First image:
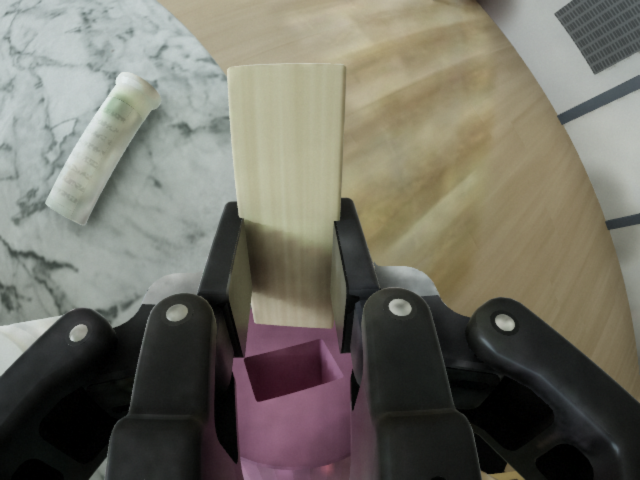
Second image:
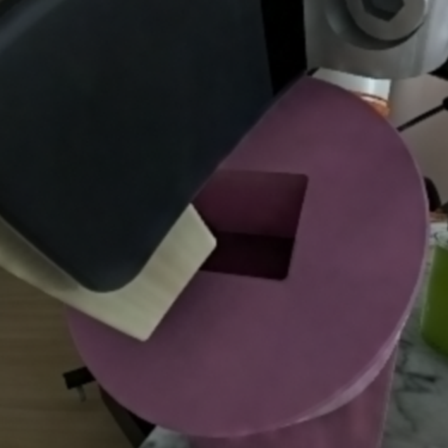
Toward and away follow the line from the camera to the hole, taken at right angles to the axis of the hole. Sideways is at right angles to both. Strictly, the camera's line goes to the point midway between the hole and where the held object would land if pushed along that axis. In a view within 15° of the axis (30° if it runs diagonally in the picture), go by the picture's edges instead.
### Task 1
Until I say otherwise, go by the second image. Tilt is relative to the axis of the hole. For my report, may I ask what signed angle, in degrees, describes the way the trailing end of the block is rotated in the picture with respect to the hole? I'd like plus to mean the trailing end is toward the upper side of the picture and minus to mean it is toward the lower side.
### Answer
+4°
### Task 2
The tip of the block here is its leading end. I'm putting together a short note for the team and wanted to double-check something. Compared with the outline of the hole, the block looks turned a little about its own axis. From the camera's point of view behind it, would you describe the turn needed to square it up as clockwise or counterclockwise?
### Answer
Counterclockwise
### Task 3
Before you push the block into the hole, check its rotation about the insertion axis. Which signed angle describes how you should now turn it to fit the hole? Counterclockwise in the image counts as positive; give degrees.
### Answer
+25°
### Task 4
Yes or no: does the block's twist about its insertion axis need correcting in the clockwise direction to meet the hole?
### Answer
No
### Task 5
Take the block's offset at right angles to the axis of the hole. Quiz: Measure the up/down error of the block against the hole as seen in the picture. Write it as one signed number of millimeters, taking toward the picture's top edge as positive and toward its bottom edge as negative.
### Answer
-12.9 mm
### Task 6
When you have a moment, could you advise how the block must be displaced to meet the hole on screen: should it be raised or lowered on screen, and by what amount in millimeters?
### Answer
Raised, 12.9 mm
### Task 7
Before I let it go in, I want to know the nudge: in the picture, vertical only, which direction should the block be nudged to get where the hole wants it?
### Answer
Up
